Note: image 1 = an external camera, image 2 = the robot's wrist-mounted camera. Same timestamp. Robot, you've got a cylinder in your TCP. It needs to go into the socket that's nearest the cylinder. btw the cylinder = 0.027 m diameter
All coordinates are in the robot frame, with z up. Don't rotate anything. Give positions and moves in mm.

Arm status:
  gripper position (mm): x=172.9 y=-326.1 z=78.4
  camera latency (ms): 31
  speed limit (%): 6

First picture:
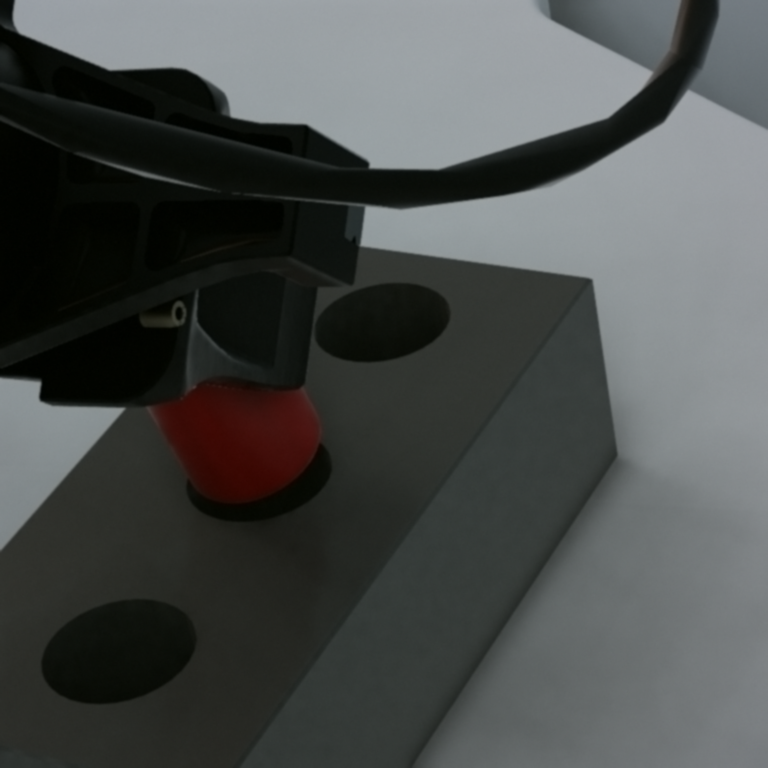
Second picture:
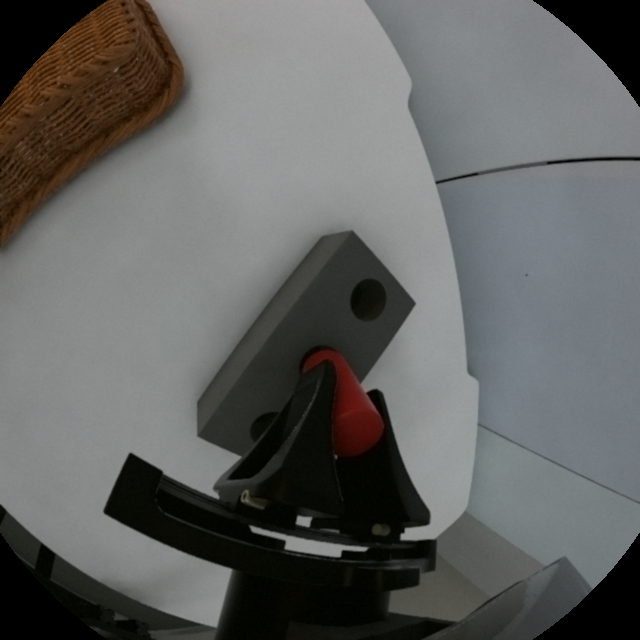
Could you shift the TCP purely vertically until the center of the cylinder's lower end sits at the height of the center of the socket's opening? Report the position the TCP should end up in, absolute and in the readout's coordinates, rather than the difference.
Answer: x=172.9 y=-326.1 z=72.9
